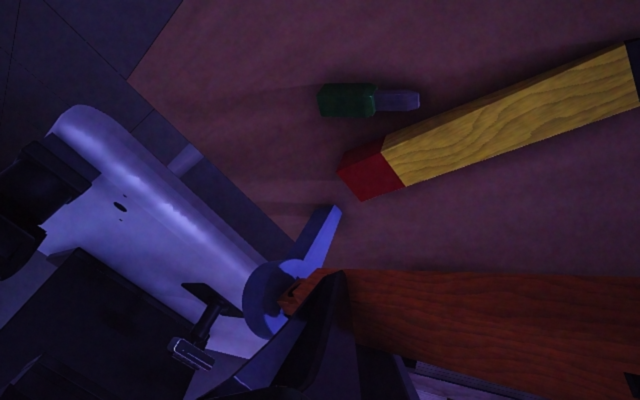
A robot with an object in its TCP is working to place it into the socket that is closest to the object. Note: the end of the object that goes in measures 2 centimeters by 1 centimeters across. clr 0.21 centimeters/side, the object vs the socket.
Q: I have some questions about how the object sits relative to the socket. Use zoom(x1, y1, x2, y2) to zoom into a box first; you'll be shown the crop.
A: zoom(250, 220, 400, 370)
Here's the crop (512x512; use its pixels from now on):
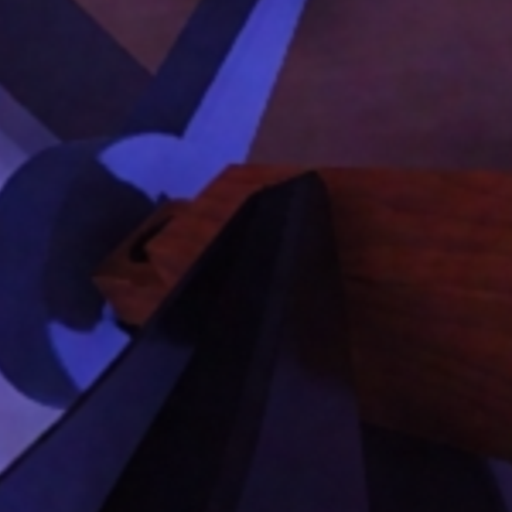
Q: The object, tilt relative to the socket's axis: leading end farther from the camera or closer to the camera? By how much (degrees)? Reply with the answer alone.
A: 7° farther
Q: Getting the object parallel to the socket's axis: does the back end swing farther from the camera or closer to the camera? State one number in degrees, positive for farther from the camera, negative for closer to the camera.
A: 7
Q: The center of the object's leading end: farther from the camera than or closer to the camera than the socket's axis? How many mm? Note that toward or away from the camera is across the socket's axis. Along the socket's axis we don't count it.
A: 6 mm closer
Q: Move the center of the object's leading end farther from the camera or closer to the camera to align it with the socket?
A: Farther
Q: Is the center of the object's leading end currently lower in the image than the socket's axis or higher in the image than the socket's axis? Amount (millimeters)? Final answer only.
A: 3 mm higher
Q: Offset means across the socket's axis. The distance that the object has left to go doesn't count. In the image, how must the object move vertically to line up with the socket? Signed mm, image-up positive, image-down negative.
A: -3 mm
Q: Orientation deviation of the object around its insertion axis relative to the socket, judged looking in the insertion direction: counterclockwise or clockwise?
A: clockwise
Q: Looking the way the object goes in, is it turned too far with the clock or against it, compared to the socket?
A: With it
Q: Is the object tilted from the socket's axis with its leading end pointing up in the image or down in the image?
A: Up
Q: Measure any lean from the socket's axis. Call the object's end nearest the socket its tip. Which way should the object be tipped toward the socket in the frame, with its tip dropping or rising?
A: dropping
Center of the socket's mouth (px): (158, 272)
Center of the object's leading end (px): (140, 257)
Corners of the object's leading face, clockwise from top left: (86, 274), (164, 199), (190, 241), (114, 317)
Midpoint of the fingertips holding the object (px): (353, 256)
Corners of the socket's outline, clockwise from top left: (161, 190), (210, 234), (155, 357), (100, 314)
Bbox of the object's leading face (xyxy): [86, 199, 190, 317]
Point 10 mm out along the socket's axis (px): (196, 272)
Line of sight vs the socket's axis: 40°
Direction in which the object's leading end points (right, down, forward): [-0.59, 0.15, 0.79]
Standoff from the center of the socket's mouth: 2 mm
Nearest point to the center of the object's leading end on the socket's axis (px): (165, 272)
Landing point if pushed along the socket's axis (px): (133, 256)
